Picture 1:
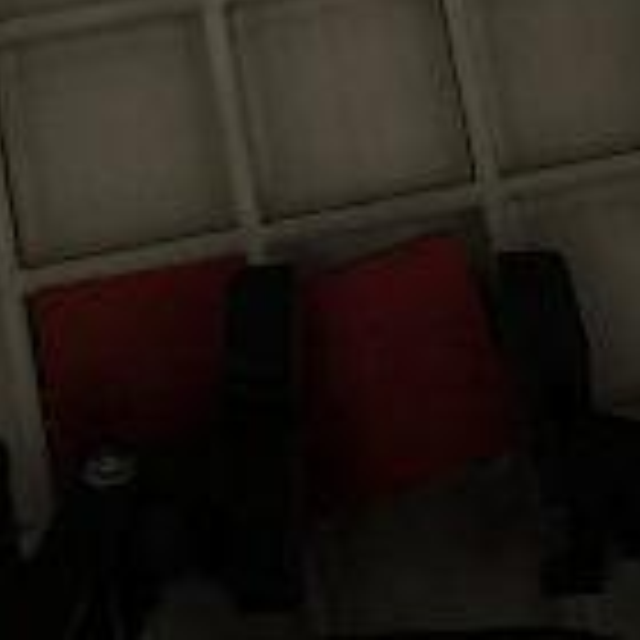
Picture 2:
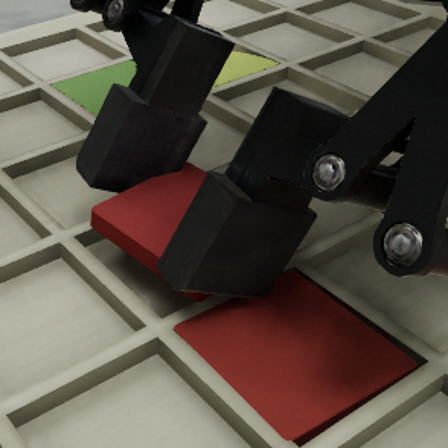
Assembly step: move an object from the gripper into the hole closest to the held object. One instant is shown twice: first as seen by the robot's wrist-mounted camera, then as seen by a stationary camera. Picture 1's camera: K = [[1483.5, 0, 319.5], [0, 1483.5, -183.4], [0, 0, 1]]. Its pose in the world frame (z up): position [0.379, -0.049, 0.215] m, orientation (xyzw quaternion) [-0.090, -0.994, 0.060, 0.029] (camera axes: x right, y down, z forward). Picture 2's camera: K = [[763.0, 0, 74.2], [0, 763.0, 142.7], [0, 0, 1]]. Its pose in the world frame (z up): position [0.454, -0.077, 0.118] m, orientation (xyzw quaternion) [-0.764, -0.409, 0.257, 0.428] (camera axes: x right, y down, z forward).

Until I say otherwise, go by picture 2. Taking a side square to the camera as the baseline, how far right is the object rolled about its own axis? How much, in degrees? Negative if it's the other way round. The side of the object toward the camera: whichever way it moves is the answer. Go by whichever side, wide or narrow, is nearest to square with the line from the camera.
-36
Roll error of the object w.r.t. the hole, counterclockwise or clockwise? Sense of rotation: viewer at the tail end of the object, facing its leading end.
counterclockwise
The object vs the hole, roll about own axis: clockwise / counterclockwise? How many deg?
9° counterclockwise
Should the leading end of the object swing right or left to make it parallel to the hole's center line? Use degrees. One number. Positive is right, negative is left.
6
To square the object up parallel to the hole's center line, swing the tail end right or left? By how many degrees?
6° left
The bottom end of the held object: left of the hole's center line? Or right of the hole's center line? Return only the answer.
right
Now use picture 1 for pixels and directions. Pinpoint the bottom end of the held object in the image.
[386, 365]
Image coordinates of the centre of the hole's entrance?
[395, 339]
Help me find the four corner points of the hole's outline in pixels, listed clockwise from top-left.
[265, 247], [483, 204], [527, 431], [305, 477]
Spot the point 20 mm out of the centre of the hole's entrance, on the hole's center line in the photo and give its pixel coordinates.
[414, 381]
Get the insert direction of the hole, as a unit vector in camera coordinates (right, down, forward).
[-0.05, 0.12, 0.99]
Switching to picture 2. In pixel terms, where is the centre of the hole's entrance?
[174, 246]
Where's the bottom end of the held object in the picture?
[190, 232]
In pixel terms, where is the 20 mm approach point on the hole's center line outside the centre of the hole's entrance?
[177, 151]
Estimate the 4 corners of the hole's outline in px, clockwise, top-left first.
[72, 236], [185, 189], [283, 258], [161, 319]
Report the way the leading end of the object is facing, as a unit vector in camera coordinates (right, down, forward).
[-0.05, 0.86, 0.51]
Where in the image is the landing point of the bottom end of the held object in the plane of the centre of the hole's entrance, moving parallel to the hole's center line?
[189, 248]
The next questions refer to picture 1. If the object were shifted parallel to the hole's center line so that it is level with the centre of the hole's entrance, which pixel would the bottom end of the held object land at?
[384, 359]
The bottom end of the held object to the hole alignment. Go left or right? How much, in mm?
1.4 mm right
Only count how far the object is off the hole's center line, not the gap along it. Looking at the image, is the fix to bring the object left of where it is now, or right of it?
The fix is to bring it right.
